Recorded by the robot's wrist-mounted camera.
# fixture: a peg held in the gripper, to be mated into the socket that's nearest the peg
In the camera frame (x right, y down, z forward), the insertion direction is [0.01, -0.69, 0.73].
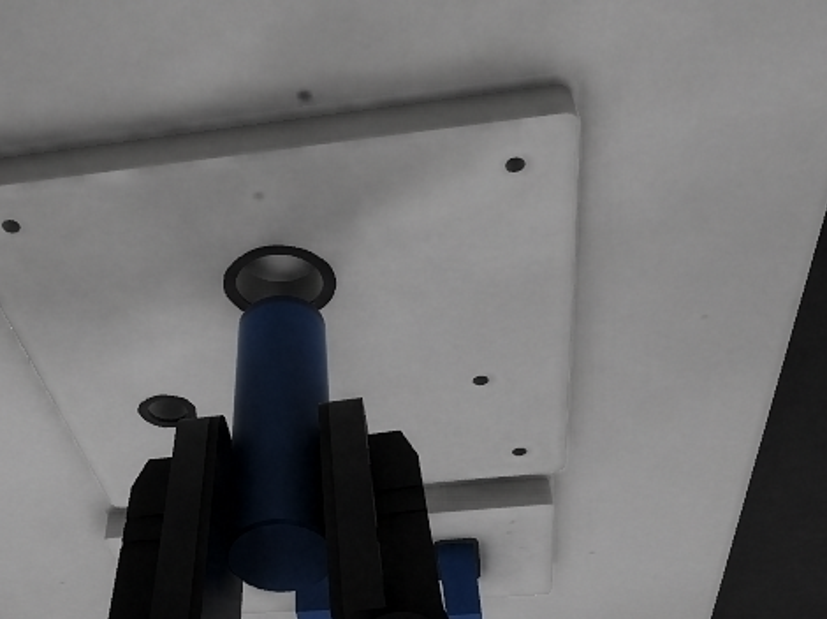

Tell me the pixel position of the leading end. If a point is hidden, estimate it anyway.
[282, 327]
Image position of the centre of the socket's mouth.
[279, 284]
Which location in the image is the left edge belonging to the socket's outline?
[235, 284]
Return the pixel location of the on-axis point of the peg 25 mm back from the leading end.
[280, 427]
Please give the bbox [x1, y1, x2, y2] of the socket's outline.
[235, 254, 323, 312]
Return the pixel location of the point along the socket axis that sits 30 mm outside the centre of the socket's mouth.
[278, 417]
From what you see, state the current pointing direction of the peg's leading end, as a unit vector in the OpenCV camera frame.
[0.02, -0.54, 0.84]
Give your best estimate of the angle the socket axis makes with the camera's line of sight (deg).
49
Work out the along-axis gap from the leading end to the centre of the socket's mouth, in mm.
10.9
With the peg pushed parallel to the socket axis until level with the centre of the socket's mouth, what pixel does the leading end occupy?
[282, 282]
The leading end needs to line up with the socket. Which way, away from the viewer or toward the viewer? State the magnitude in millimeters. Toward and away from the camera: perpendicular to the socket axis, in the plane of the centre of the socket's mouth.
0.5 mm away
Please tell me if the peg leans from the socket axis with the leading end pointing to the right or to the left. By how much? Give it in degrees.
0 deg
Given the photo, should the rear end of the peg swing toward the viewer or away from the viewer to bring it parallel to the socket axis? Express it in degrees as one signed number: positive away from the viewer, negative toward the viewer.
11
